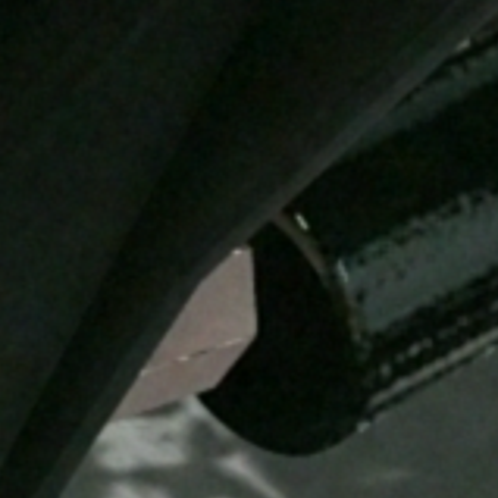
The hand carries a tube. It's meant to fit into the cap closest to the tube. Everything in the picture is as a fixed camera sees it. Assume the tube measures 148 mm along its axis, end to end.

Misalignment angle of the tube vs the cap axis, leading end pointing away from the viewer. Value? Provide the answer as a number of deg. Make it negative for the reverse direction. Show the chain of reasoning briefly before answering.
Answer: Leading end at (172, 276)
10 mm back along its center line: (48, 316)
If it were straight, that would be at (45, 344)
The difference has a component of 14.0 px toward the viewer
At about 10.84 px/mm, that's 14.0 / 10.84 = 1.3 mm
Its back end leans asin(1.3 / 10) = 7° that way, so its leading end points away from the viewer
Answer: 7

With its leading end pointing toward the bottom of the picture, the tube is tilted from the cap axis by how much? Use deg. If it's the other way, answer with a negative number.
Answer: 7

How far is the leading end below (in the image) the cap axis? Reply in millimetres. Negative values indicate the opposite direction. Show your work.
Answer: Leading end at (172, 276), cap at (250, 317)
Gap along the axis ≈ 3.7 mm
Pushed straight in, it lands at (219, 252)
Its miss has a component of 72.6 px toward the top of the picture
Scale that way ≈ 17.78 px/mm
Offset = 72.6 / 17.78 = 4.1 mm
Answer: -4.1

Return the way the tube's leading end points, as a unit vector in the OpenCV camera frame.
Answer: [0.62, -0.25, 0.74]

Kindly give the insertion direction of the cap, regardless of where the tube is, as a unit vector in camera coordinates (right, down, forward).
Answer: [0.65, -0.40, 0.65]

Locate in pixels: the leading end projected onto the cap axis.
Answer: (204, 342)
